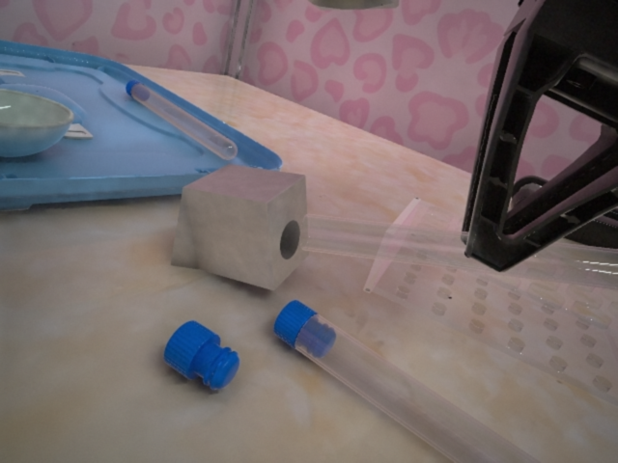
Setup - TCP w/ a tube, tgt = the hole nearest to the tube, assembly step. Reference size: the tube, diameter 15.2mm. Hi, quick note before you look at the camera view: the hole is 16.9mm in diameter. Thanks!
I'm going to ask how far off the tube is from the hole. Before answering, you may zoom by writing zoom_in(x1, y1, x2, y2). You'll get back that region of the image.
zoom_in(200, 90, 430, 320)
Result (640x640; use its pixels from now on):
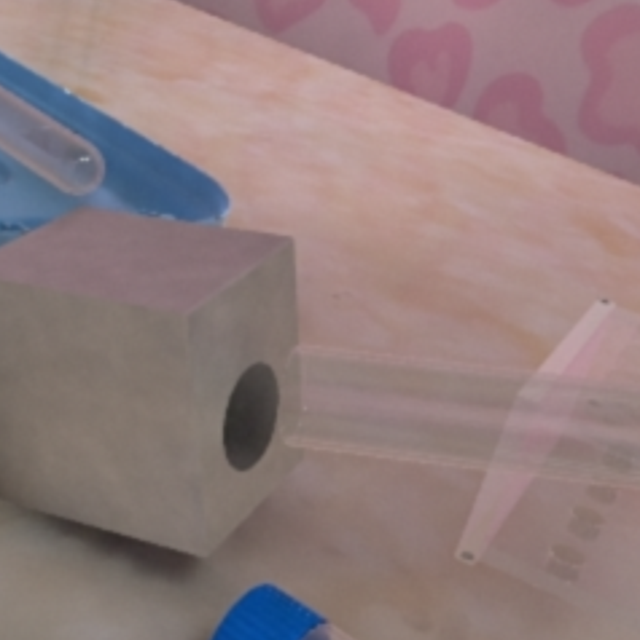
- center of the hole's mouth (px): (252, 417)
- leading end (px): (293, 394)
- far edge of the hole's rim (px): (276, 421)
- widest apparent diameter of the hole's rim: 111 px
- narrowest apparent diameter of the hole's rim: 51 px
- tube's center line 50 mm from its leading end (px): (638, 436)
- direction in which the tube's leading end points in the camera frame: [-0.96, -0.12, 0.24]
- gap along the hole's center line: 5.8 mm
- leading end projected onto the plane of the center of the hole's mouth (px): (259, 387)
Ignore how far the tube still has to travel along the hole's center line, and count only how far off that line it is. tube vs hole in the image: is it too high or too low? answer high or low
high
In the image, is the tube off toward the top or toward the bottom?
Top
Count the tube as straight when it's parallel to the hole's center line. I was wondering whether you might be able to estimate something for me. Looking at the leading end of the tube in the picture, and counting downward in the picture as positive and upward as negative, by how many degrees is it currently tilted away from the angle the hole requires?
+5.0°
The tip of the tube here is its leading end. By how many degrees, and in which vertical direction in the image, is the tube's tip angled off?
5.0° down
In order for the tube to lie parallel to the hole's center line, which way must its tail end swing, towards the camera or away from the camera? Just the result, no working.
towards
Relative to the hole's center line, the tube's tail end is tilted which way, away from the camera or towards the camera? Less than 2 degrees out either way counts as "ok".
away
